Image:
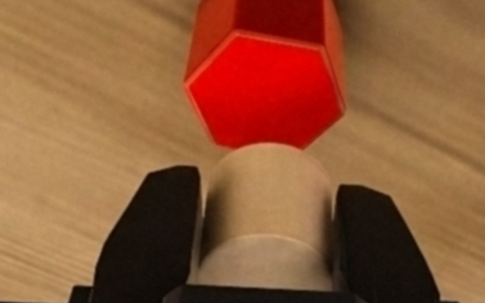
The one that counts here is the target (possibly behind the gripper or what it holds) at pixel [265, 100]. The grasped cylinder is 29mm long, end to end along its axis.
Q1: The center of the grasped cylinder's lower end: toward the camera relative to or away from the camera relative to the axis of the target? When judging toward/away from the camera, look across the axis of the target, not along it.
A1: away

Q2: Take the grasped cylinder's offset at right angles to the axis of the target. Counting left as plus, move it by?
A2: 2.4 mm

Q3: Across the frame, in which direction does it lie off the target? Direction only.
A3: right

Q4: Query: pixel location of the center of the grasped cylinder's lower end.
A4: (269, 188)

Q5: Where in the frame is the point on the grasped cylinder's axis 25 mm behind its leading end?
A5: (265, 268)

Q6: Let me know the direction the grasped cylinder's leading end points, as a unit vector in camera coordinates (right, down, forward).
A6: [0.03, -0.71, 0.70]

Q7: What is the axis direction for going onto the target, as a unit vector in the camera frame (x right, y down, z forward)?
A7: [0.03, -0.72, 0.69]

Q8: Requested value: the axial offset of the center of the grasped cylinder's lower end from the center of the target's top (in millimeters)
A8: 26.8 mm

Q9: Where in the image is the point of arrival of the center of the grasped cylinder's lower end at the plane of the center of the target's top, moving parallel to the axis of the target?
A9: (274, 116)

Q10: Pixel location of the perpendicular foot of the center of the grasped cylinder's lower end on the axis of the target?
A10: (260, 171)

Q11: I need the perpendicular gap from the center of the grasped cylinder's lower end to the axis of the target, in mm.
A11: 5.6 mm
